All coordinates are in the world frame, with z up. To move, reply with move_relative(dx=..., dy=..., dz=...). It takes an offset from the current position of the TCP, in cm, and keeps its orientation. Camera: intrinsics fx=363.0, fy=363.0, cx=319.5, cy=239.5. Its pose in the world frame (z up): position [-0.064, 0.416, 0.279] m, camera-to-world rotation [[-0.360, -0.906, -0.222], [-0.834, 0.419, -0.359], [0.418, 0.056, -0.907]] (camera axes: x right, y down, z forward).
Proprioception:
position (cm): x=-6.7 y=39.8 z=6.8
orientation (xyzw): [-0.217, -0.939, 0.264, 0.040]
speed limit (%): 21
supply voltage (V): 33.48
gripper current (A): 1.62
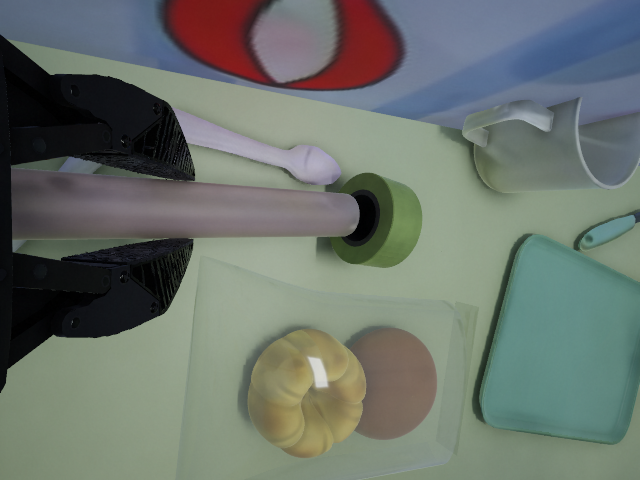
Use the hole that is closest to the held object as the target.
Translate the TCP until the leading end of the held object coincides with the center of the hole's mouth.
move_relative(dx=-0.7, dy=-1.1, dz=-0.6)
